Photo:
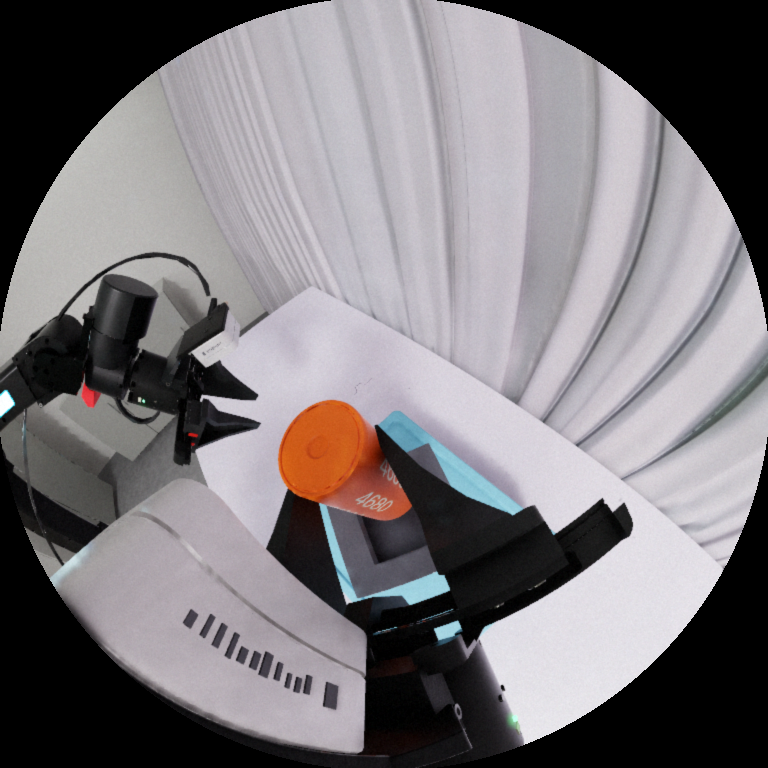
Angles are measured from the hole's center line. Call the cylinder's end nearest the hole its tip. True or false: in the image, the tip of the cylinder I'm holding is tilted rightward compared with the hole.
True
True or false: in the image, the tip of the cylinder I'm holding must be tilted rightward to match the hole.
False
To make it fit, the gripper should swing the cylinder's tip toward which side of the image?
Left
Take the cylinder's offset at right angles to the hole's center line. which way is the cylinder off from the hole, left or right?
left
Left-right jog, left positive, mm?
-4.4 mm
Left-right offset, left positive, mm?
4.4 mm
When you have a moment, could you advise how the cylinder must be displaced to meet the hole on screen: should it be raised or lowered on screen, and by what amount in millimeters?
Lowered, 21.5 mm
